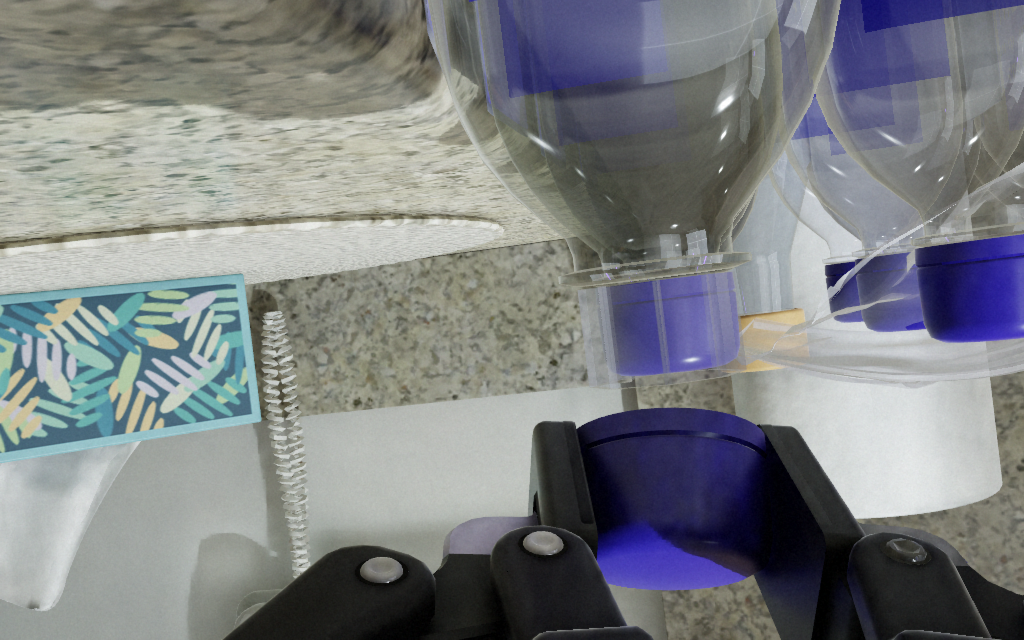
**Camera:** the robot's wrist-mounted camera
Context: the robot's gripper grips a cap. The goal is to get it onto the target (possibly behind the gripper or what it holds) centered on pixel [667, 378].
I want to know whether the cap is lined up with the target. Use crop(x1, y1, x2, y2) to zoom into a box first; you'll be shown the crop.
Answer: crop(480, 260, 860, 640)
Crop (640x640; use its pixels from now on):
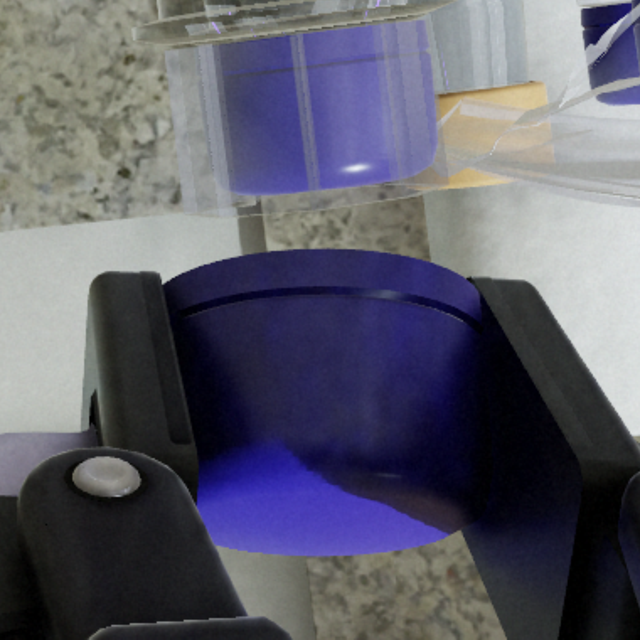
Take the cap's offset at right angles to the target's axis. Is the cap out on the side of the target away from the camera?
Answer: No
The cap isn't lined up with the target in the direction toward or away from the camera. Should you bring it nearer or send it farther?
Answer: Farther
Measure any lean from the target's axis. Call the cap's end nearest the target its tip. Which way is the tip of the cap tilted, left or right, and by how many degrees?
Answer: Right, 4.1 degrees
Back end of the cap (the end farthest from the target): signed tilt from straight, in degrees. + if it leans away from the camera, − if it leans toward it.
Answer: -27.9°
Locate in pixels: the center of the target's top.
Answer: (315,199)
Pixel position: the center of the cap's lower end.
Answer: (311,310)
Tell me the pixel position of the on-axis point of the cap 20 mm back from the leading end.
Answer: (320,525)
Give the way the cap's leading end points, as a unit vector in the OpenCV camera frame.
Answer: [0.02, -0.89, 0.45]
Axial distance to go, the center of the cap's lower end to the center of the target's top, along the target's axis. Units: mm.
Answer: 9.4 mm
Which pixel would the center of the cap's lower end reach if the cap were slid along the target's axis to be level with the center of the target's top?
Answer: (299,209)
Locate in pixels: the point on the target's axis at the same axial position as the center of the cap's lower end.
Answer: (327,295)
